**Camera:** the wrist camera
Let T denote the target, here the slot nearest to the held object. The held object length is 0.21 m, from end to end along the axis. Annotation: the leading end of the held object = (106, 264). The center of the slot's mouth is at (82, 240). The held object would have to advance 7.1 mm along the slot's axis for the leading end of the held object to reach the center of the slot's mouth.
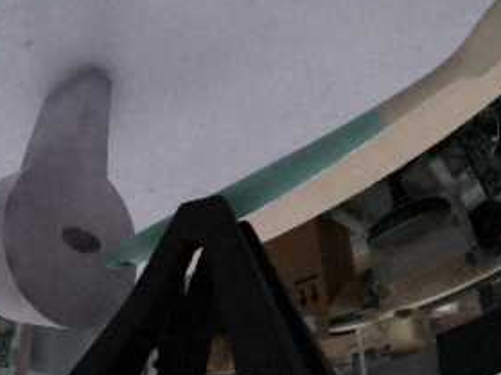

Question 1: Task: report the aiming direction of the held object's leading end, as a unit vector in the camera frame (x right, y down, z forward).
[-0.85, 0.50, 0.18]
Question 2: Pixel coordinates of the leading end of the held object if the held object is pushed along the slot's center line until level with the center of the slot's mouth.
(93, 265)
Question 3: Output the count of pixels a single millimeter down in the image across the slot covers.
2.6
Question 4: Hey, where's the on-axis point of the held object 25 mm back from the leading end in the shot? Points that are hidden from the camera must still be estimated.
(158, 240)
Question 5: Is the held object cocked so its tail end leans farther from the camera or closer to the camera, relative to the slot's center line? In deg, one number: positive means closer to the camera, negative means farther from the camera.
-7
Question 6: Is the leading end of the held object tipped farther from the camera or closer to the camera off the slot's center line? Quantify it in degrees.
7° closer
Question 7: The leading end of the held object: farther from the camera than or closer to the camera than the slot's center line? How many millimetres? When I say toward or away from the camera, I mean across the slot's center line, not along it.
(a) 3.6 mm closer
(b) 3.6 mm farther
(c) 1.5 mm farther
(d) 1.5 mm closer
b
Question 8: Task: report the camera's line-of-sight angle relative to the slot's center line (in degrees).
42
